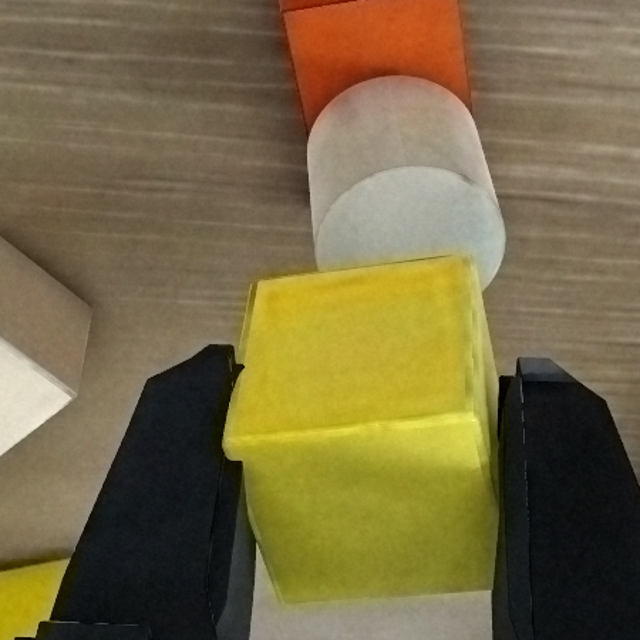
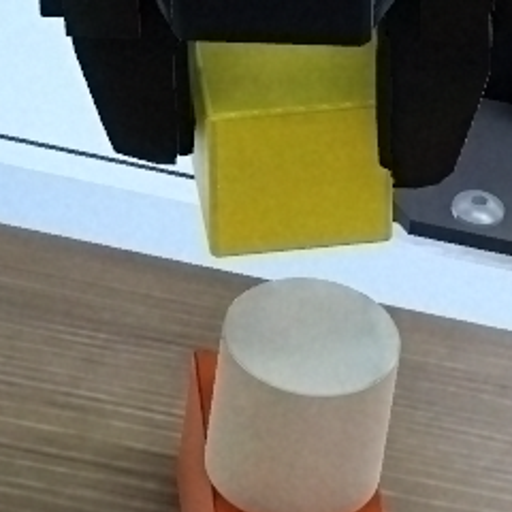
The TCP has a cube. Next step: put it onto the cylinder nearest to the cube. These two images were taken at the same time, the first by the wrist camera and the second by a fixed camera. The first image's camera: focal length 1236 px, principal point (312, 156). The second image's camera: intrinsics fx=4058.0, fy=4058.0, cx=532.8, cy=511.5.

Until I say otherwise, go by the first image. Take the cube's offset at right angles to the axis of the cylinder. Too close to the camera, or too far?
Too close.
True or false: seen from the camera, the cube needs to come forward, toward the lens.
False
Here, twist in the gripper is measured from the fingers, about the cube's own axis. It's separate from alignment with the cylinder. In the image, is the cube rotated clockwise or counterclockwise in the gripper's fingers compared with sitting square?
counterclockwise
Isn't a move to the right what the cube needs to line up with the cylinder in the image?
Yes
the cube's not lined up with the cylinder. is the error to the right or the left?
to the left
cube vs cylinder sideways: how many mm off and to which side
7 mm, left
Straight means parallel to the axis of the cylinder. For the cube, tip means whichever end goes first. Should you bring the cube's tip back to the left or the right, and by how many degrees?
The left, 7.0°
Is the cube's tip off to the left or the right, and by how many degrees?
The right, 7.0°
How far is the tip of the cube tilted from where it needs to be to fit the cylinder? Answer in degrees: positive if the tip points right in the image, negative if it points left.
+7.0°
